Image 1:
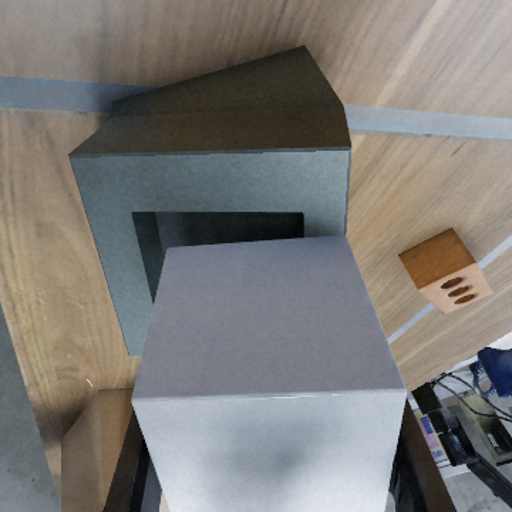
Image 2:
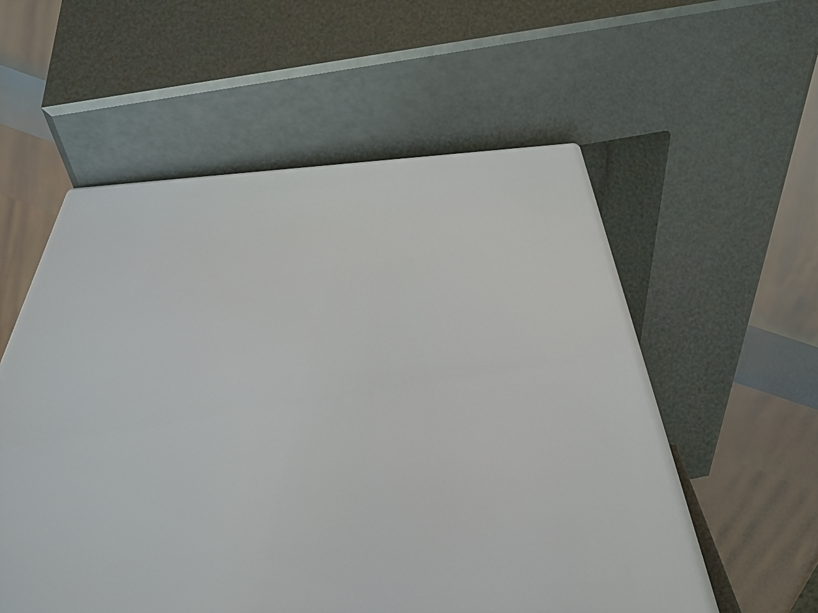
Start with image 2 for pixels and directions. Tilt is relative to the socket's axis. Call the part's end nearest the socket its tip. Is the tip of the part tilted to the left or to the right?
The tip is tilted to the right.
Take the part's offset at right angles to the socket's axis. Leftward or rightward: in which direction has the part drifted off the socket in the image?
Leftward
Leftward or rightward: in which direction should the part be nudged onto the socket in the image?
Rightward
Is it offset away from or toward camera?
Toward
